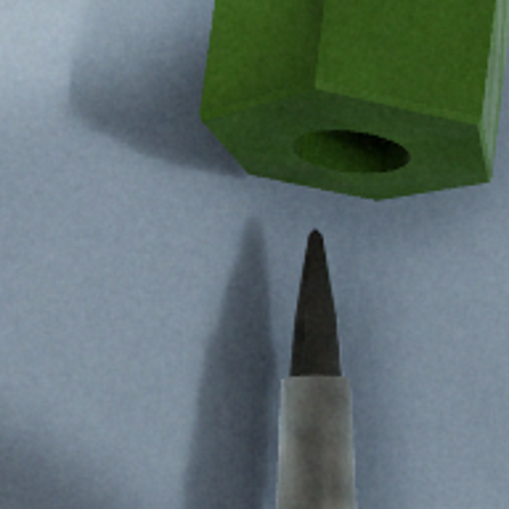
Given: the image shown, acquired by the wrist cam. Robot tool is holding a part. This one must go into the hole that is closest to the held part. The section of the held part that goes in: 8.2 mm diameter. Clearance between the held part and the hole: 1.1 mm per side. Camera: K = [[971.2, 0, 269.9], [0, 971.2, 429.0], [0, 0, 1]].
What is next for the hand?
Swing the part's tail end 7 deg left, pivoting on its leading end. Move the part 0.25 cm right and 2.03 cm towards the camera. Then slide it straight in.
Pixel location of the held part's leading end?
(315, 226)
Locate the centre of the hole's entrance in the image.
(350, 153)
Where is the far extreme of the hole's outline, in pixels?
(347, 172)
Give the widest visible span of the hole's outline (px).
119 px
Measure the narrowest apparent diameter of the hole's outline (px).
41 px
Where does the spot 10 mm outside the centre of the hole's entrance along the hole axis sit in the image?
(336, 264)
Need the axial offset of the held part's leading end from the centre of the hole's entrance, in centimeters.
0.14 cm
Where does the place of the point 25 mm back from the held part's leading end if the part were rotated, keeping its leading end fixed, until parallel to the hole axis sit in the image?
(286, 454)
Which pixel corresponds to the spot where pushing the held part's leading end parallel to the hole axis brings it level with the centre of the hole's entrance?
(316, 214)
